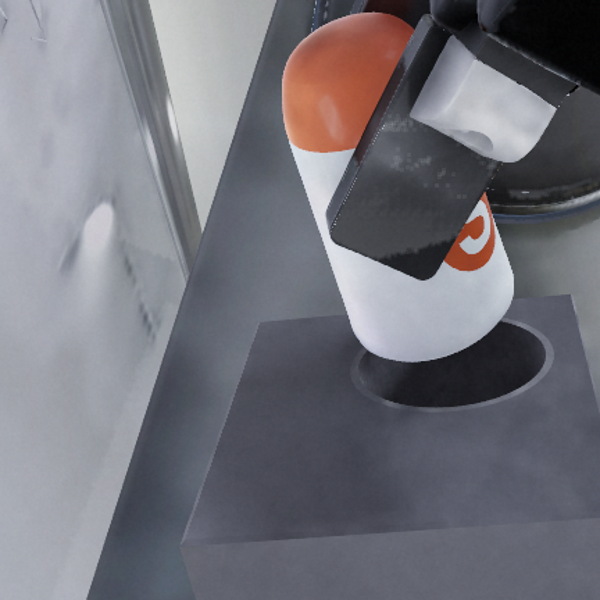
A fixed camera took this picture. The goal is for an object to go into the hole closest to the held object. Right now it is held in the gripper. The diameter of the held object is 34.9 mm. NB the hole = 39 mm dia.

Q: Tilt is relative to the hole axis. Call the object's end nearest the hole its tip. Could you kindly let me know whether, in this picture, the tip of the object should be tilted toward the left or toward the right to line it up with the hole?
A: The tip should be tilted toward the left.

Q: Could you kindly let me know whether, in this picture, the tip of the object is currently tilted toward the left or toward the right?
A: The tip is tilted toward the right.

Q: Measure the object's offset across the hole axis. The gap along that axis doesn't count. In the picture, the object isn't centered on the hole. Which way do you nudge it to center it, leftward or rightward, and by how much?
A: Rightward, 2 mm

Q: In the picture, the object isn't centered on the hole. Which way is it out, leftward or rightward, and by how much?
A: Leftward, 2 mm

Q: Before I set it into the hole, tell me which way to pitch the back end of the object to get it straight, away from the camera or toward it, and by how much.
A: Away from the camera by 11°

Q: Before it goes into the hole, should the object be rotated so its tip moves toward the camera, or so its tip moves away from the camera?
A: It should be rotated so its tip moves toward the camera.

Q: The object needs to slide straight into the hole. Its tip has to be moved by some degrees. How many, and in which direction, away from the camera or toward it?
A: 11 degrees, toward the camera.

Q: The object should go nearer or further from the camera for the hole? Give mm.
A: Nearer, 8 mm.

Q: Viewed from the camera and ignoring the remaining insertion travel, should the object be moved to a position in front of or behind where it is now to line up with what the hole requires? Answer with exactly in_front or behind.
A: in_front

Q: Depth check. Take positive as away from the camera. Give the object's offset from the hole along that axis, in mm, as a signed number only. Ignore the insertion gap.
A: +8
